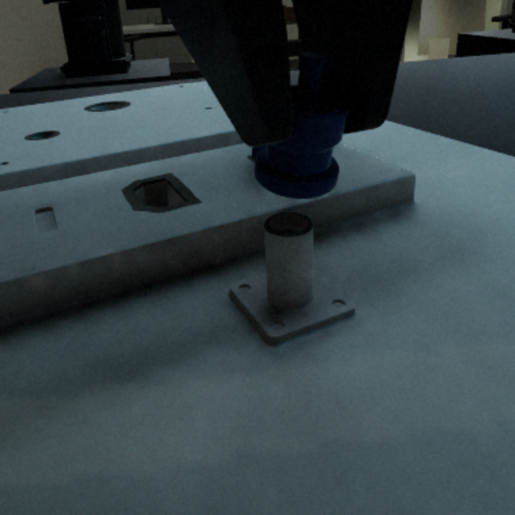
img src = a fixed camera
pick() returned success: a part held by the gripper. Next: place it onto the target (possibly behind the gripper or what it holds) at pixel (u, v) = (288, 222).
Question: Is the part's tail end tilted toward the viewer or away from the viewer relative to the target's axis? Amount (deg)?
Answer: toward, 9°

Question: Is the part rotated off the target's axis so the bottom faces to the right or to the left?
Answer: left

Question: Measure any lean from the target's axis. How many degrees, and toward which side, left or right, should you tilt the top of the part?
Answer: 7 degrees, left

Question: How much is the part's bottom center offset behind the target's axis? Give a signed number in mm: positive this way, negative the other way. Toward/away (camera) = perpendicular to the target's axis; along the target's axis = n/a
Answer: +5

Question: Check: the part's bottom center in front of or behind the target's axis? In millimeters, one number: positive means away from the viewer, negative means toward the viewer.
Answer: +5

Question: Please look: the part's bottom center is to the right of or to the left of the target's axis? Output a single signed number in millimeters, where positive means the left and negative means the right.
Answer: -1

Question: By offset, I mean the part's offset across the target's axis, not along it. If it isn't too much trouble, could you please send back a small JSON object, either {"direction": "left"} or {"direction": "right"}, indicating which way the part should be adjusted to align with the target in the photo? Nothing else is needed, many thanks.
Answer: {"direction": "left"}

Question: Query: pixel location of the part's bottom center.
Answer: (295, 177)

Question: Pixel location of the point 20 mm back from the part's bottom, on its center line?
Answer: (310, 67)

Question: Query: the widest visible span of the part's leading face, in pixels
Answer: 83 px

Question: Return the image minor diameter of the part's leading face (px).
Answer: 42 px

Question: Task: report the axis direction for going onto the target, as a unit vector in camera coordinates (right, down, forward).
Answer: [0.07, 0.93, 0.37]

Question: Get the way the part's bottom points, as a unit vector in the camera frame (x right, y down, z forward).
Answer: [-0.04, 0.85, 0.52]

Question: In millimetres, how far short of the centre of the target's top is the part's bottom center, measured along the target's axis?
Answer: 6 mm

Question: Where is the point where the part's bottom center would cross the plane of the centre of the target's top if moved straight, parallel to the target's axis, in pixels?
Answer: (295, 208)

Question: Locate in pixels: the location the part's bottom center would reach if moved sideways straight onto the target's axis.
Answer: (287, 189)

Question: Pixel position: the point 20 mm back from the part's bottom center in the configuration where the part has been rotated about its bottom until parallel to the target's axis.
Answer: (293, 62)
